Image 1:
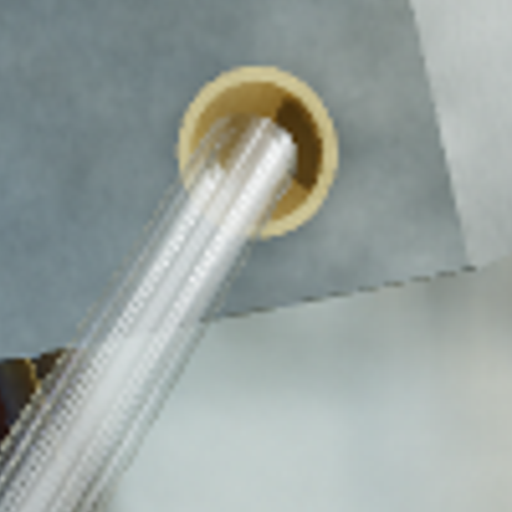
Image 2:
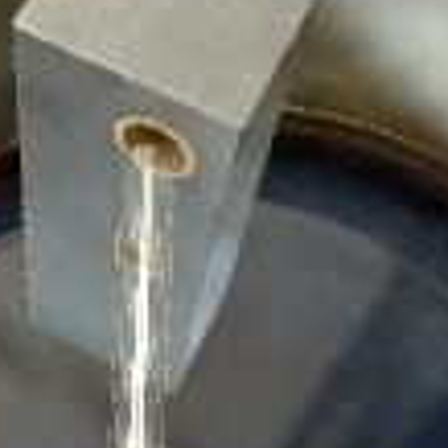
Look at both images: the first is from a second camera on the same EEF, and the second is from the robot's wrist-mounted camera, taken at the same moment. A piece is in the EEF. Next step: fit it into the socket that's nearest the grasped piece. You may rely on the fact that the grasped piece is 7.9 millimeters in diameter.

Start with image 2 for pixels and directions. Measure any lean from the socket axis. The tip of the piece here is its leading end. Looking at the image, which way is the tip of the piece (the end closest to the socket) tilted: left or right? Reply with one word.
left
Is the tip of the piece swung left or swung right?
It's swung left.
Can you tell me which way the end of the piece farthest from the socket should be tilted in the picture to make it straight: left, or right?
Left
